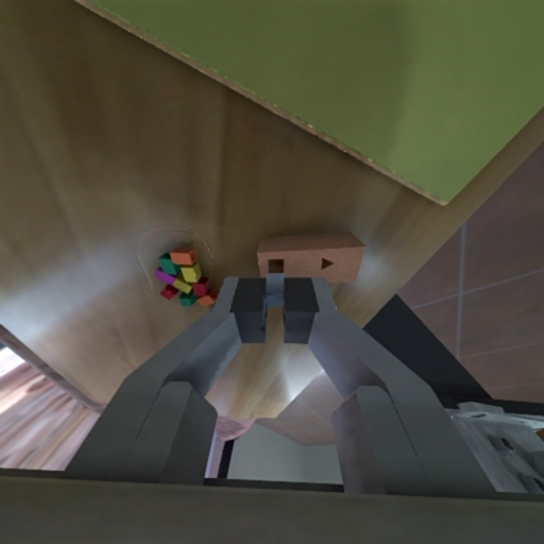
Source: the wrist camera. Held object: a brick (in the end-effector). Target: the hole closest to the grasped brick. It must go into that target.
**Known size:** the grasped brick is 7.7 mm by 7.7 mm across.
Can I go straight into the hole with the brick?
No. Tilt the brick's tail end 5° to the near side, pivoting on its leading end. Roll it 3° counterclockwise, as seen from its tail end. Move the brick 2.5 mm to the far side. Then guide it straight in.
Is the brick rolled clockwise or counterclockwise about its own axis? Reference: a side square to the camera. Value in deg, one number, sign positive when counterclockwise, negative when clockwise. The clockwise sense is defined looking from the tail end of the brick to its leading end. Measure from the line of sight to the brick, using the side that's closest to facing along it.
2
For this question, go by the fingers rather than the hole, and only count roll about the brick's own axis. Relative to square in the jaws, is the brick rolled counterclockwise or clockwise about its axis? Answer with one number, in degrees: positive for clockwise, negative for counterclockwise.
-1
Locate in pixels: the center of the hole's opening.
[275, 266]
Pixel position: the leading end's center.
[275, 280]
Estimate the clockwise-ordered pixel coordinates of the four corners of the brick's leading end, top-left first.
[265, 273], [284, 273], [284, 286], [266, 286]
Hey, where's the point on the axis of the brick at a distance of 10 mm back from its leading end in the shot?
[275, 298]
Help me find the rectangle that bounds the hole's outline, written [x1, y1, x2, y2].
[266, 258, 283, 273]
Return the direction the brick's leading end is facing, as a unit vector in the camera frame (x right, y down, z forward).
[0.03, -0.63, 0.77]
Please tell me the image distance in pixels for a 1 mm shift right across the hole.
2.0
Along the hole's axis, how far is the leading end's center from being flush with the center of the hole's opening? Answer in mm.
14.8 mm
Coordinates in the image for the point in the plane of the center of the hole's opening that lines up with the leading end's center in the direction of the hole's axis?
[275, 262]
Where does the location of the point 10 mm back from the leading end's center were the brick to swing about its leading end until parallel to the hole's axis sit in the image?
[275, 296]
